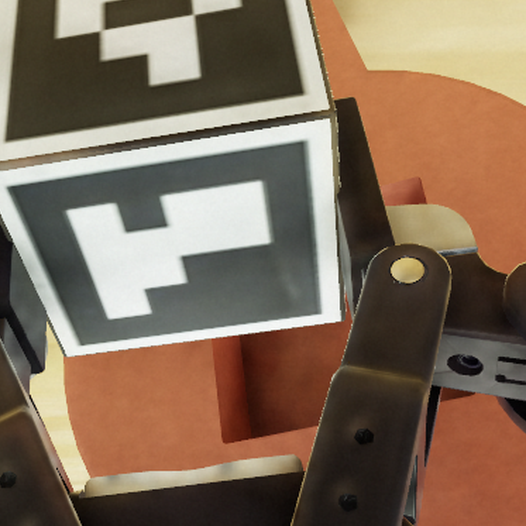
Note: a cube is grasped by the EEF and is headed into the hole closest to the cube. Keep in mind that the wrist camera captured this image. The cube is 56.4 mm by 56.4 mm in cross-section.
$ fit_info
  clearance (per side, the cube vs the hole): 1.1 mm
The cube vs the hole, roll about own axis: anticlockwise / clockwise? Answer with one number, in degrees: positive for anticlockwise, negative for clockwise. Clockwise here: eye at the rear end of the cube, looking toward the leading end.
1
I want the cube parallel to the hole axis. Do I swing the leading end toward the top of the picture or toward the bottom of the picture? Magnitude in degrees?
up, 8°
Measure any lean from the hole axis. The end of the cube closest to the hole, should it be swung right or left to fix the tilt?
It should be swung right.
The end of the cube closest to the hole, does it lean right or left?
It leans left.
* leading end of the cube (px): [193, 231]
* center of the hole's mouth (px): [324, 306]
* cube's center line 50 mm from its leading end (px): [151, 53]
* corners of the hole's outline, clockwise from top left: [200, 234], [419, 175], [476, 394], [222, 444]
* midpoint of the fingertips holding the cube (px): [173, 149]
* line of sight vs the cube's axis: 40°
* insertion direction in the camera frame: [0.39, 0.47, 0.79]
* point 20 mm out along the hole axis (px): [302, 270]
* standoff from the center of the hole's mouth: 41.9 mm
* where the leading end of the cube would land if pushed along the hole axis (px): [252, 310]
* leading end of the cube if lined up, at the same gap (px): [275, 223]
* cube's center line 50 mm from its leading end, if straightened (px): [93, 95]
